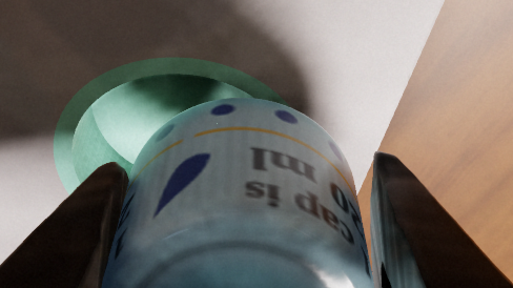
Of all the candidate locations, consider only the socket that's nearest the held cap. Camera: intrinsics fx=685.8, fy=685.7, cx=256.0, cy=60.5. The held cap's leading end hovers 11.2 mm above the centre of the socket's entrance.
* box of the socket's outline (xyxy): [72, 74, 292, 239]
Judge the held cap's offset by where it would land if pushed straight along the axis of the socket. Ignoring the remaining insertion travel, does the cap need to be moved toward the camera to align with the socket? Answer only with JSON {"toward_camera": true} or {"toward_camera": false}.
{"toward_camera": false}
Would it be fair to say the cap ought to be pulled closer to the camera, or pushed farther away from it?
pushed
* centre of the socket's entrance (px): (182, 164)
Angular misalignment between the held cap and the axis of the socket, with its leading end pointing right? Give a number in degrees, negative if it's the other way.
1
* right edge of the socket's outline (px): (291, 173)
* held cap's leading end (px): (241, 197)
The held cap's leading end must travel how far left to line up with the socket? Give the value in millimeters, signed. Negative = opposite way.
9.9
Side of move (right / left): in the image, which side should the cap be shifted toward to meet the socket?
Left
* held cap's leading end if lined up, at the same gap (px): (175, 213)
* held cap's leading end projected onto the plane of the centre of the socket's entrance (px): (243, 148)
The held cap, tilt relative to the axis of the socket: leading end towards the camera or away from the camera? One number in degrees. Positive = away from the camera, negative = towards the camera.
14
